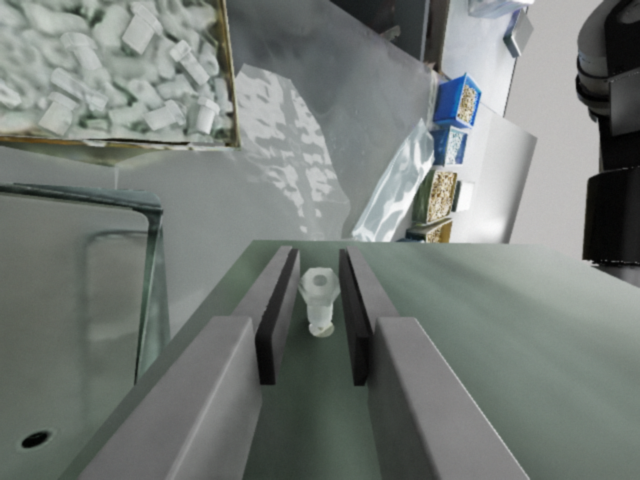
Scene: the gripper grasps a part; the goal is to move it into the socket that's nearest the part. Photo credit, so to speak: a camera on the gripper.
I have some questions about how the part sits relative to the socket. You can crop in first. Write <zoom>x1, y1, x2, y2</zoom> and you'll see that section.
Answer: <zoom>260, 240, 370, 350</zoom>
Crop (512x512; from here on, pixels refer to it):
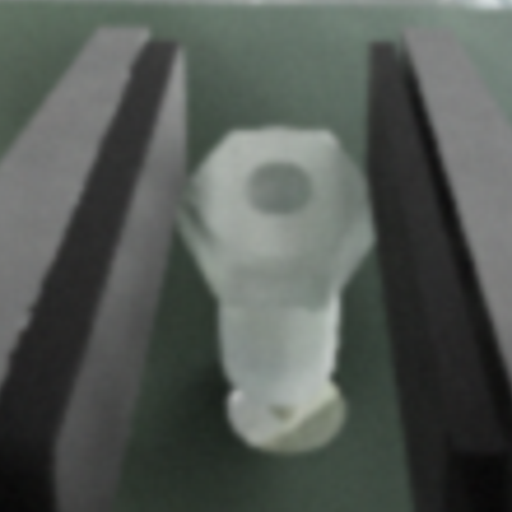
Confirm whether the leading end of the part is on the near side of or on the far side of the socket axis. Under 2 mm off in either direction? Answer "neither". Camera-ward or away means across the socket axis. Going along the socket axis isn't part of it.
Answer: far side
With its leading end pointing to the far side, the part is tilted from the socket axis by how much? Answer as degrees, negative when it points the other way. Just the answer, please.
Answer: 14
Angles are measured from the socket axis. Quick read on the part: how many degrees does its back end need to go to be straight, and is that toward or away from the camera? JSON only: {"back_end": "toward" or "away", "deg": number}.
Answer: {"back_end": "away", "deg": 14}
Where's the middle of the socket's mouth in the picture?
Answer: x=287, y=403
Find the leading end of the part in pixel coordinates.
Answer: x=278, y=357
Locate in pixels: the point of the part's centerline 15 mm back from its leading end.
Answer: x=278, y=262
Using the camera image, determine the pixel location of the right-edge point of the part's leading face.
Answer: x=335, y=357
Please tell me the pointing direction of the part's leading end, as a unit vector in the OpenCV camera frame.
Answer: [0.00, 0.78, 0.62]
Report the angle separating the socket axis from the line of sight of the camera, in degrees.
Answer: 43
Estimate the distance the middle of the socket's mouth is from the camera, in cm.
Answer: 9.9 cm
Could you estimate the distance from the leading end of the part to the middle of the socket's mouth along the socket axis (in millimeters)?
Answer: 2.1
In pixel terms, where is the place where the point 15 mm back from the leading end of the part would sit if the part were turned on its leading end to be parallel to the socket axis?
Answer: x=278, y=232
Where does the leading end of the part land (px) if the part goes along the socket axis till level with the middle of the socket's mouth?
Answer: x=278, y=373
